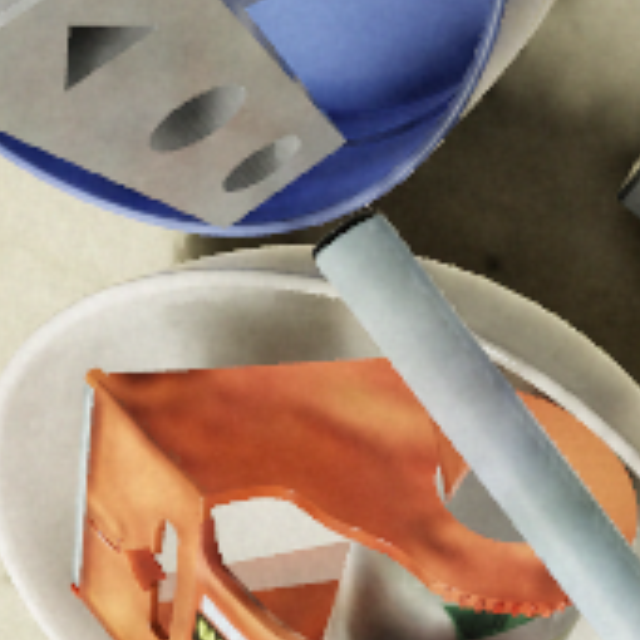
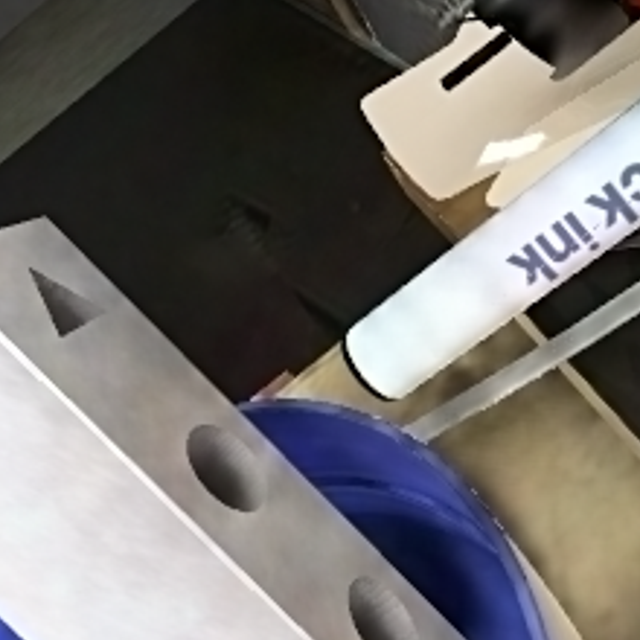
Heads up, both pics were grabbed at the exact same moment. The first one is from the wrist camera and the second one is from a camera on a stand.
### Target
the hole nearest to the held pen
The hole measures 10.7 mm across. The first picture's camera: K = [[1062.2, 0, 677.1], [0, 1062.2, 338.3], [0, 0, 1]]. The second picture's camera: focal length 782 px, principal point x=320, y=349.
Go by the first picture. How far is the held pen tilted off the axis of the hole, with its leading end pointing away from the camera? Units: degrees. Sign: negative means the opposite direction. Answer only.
-4
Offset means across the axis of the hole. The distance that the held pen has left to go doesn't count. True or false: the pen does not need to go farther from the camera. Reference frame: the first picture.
True
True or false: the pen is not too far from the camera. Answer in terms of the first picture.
False
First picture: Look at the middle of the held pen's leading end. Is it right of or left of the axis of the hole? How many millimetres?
Right, 4.5 mm
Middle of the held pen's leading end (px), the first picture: x=343, y=229
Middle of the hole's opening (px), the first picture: x=198, y=119
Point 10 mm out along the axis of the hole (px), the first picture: x=261, y=199
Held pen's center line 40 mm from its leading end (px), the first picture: x=574, y=536
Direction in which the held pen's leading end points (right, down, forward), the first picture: [-0.58, -0.81, -0.11]
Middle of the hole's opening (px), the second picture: x=228, y=467
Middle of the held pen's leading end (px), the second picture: x=366, y=370
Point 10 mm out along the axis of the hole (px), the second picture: x=293, y=409
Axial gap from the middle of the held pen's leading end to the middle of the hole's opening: 16.6 mm
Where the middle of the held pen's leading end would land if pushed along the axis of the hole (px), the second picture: x=258, y=464
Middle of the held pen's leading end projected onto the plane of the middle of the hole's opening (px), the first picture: x=241, y=100
